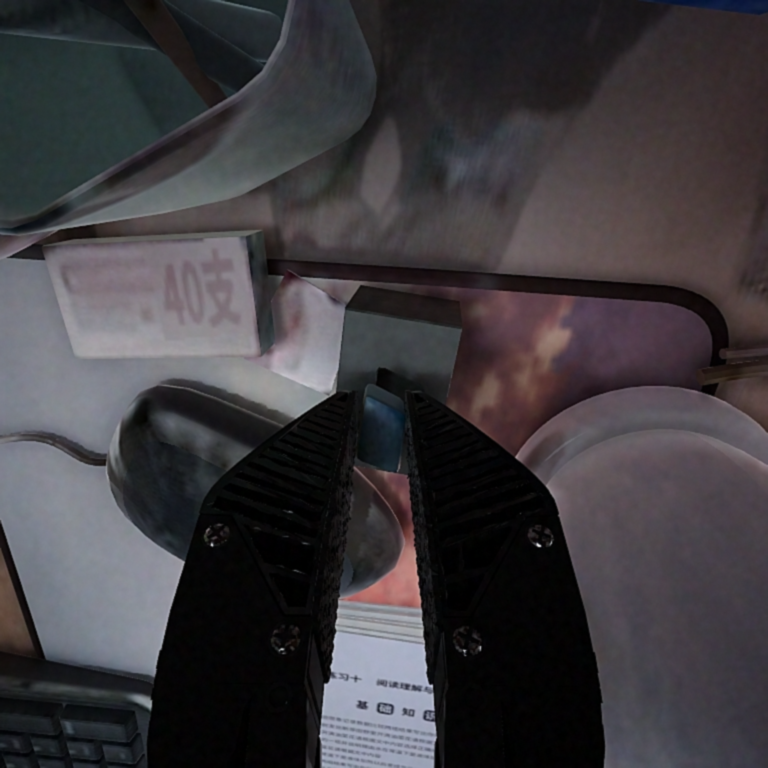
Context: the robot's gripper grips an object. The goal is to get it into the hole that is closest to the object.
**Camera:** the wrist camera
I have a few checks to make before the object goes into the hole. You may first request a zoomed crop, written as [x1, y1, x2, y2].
[330, 350, 470, 490]
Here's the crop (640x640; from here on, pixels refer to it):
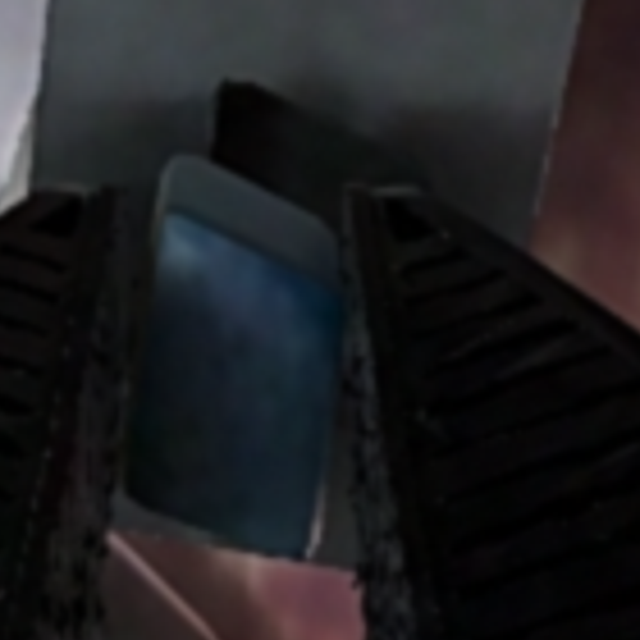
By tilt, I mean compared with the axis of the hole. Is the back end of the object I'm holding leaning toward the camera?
Yes.
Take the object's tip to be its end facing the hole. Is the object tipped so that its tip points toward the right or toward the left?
Its tip points toward the left.
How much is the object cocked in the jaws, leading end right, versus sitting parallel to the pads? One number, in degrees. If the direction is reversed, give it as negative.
0
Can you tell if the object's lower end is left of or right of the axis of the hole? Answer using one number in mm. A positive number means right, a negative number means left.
-3.8
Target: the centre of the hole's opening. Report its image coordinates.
(309, 264)
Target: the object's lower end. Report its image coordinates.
(240, 313)
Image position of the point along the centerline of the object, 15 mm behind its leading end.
(236, 390)
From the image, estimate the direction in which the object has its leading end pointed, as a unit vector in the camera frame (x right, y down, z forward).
[0.01, -0.23, 0.97]
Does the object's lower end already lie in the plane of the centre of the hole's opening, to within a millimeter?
No
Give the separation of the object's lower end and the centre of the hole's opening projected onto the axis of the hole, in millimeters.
7.8 mm
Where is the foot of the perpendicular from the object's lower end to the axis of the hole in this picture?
(298, 319)
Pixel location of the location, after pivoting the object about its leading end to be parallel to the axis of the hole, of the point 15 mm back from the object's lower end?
(211, 433)
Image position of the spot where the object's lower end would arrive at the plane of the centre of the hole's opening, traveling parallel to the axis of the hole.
(253, 259)
